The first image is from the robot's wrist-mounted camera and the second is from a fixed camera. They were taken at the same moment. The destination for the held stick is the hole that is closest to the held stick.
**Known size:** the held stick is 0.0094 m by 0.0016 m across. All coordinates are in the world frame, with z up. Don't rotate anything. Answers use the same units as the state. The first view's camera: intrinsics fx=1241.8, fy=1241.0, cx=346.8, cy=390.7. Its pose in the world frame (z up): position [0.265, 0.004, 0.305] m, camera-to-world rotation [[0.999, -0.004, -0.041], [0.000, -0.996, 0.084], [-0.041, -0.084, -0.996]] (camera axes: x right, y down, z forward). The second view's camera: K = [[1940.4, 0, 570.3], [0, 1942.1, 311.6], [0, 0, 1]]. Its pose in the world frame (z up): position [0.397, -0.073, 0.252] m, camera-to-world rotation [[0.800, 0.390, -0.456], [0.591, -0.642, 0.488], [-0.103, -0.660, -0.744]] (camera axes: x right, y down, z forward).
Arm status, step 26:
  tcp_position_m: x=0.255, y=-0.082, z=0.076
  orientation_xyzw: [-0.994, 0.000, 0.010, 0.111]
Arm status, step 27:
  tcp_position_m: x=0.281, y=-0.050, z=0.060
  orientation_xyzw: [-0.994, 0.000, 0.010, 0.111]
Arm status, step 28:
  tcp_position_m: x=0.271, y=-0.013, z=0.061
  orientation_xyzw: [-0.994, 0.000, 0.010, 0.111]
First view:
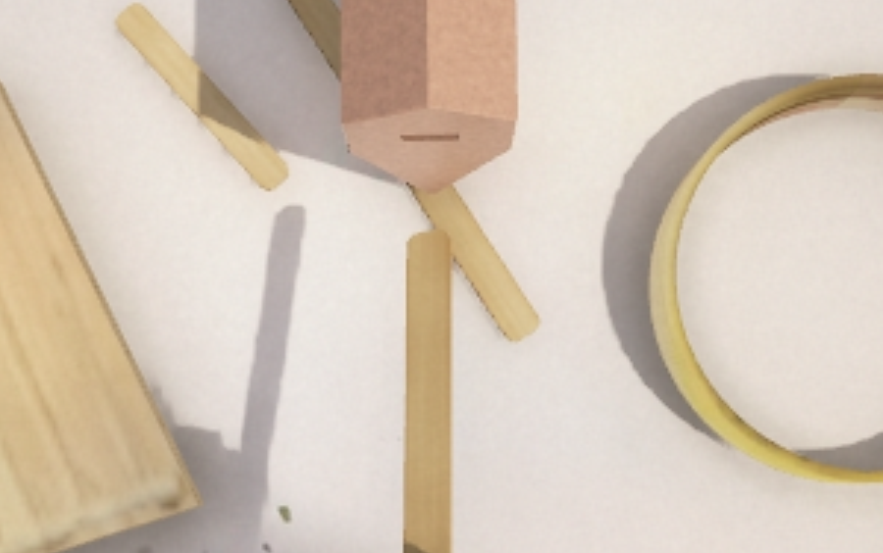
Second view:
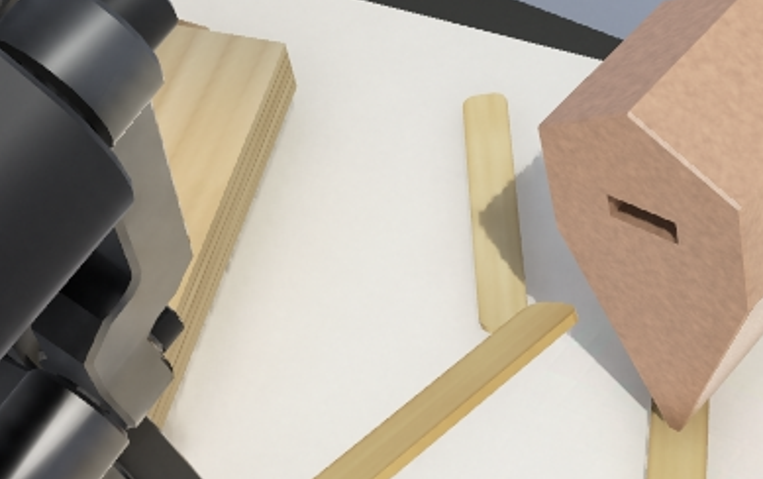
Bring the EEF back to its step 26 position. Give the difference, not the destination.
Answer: x=-0.016, y=-0.069, z=0.015
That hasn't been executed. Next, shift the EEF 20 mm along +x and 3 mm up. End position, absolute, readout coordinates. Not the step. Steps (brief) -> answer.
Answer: Now at x=0.271, y=-0.013, z=0.061
Move by x=0.020, y=0.000, z=0.003
x: 0.271 + 0.020 = 0.291
y: -0.013 + 0.000 = -0.013
z: 0.061 + 0.003 = 0.064
=> x=0.291, y=-0.013, z=0.064
